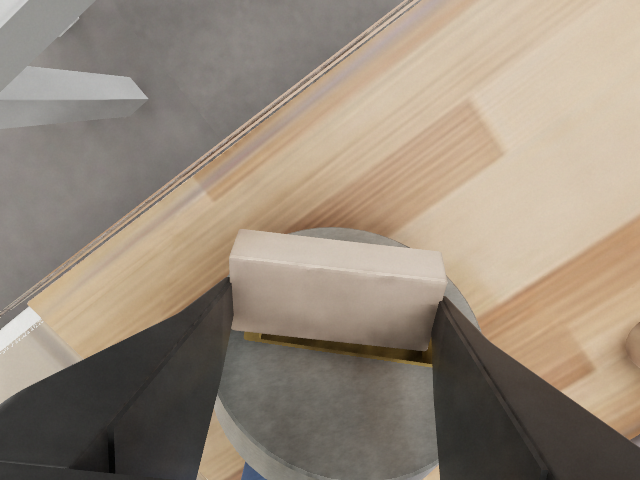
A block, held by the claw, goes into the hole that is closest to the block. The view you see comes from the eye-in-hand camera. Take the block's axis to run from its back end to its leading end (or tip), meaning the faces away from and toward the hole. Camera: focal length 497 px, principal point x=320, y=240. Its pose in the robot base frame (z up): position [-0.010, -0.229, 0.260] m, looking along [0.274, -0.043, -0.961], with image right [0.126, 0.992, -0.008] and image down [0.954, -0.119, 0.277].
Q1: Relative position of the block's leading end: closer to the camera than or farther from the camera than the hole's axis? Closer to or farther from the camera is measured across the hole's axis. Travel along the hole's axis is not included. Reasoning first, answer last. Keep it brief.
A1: Leading end at x=329, y=325, hole at x=350, y=332
Gap along the axis ≈ 11.7 mm
Pushed straight in, it lands at x=324, y=343
Its miss has a component of 19.2 px closer to the camera
Scale that way ≈ 2.64 px/mm
Offset = 19.2 / 2.64 = 7.3 mm
Final answer: Closer
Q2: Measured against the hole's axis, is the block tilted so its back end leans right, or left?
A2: Left
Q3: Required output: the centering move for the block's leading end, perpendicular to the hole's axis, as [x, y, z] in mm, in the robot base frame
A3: [-0.6, 8.9, -4.7]
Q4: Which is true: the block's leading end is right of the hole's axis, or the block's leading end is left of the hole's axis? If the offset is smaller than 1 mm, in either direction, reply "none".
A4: Left
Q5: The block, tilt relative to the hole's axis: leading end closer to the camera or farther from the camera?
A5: Closer
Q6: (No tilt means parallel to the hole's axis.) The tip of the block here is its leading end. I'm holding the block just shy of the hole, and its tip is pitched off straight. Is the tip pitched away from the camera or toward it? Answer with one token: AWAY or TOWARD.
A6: TOWARD
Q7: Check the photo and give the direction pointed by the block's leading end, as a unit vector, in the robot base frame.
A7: [0.92, -0.20, -0.34]
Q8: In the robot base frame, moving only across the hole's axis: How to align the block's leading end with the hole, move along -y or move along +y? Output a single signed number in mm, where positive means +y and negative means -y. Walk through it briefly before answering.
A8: Move right ≈ 6.9 mm, along [0.39, 0.90, 0.17]
Move farther from the camera ≈ 7.3 mm, along [-0.46, 0.35, -0.81]
y: 6.9 × 0.9 + 7.3 × 0.35 = 8.8 mm
Final answer: 8.8
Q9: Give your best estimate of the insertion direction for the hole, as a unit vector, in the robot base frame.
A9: [0.80, -0.24, -0.55]
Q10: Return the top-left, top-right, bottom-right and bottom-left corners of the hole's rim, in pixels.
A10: x=265, y=300, x=436, y=326, x=438, y=365, x=257, y=338
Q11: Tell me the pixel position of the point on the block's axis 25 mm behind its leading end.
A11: x=338, y=262
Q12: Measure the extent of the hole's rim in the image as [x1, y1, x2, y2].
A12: [257, 300, 438, 365]
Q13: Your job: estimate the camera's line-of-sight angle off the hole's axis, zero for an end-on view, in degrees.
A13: 31 deg
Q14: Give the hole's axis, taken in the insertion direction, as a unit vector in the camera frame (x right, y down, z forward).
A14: [-0.13, 0.63, 0.76]
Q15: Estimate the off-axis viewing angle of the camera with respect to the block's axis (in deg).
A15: 45 deg
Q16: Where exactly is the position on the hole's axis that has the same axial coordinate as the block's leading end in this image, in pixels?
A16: x=357, y=314
